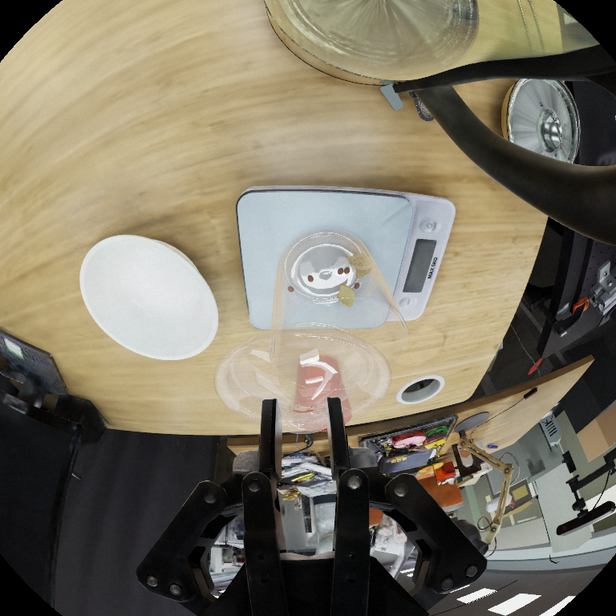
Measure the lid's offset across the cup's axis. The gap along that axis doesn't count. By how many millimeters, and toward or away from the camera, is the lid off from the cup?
10.5 mm toward the camera.
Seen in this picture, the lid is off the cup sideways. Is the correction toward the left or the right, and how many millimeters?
Toward the right, 23.6 mm
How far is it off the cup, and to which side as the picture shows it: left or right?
23.6 mm to the left
